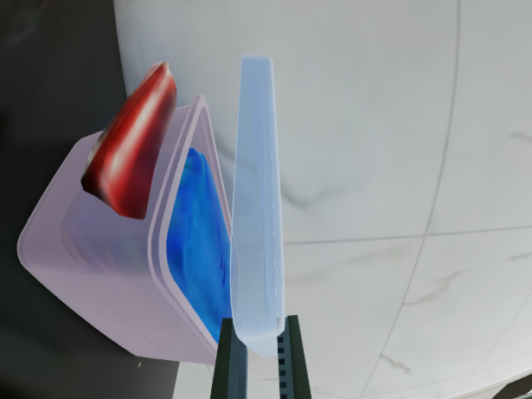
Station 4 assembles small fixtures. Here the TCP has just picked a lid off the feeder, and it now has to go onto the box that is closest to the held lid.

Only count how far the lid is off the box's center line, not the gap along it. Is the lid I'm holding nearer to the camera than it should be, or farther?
It's nearer than it should be.
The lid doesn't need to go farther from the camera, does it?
Yes, it does.
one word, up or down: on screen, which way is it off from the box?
up
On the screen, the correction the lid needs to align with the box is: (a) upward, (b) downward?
(b) downward
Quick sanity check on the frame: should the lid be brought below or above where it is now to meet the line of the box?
Below
